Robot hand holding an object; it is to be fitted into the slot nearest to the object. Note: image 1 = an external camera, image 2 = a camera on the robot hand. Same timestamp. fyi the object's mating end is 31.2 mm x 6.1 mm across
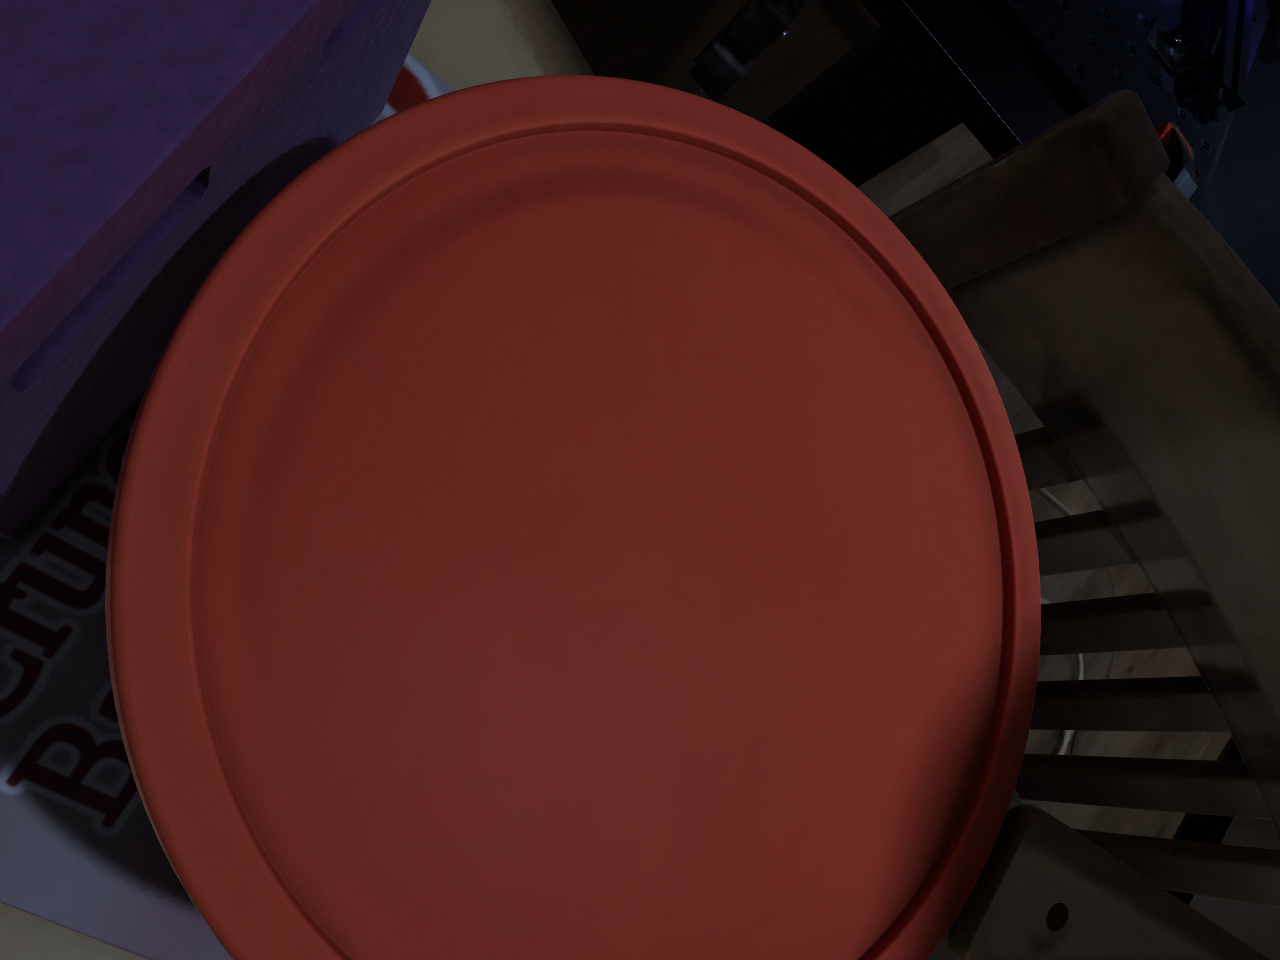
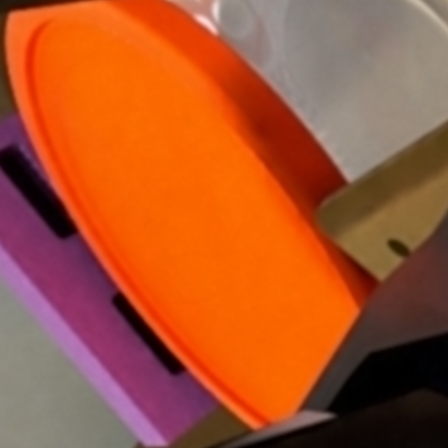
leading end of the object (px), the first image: x=988, y=877
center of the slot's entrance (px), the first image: x=117, y=276
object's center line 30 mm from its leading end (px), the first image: x=1088, y=933
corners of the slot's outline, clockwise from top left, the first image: x=210, y=161, x=207, y=191, x=20, y=395, x=7, y=379
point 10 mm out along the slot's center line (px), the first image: x=194, y=329
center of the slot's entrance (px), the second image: x=154, y=331
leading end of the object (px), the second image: x=372, y=257
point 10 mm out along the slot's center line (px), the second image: x=162, y=328
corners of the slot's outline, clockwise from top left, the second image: x=108, y=299, x=133, y=282, x=197, y=361, x=174, y=379
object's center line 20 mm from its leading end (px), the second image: x=411, y=237
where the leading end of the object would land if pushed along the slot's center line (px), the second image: x=154, y=331
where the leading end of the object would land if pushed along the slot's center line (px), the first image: x=115, y=278

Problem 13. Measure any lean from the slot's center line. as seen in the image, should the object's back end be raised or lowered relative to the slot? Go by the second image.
it should be lowered.

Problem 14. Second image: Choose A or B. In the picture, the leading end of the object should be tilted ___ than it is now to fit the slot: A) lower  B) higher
B

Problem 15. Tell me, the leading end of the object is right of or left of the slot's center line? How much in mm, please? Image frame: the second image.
right, 0.2 mm

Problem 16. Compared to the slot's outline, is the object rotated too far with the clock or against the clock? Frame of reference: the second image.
against

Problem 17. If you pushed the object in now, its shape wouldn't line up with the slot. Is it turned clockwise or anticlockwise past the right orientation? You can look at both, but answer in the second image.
It's turned anticlockwise past it.

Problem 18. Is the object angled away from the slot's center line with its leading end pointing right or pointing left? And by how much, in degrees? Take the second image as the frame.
right, 3°

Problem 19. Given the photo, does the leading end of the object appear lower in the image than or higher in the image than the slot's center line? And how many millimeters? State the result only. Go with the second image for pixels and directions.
lower, 0.3 mm

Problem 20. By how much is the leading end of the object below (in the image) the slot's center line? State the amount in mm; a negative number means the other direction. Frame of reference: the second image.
0.3

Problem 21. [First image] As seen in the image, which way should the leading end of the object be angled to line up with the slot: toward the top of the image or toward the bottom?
top

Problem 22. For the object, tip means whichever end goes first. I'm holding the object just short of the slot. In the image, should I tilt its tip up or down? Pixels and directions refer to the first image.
Up
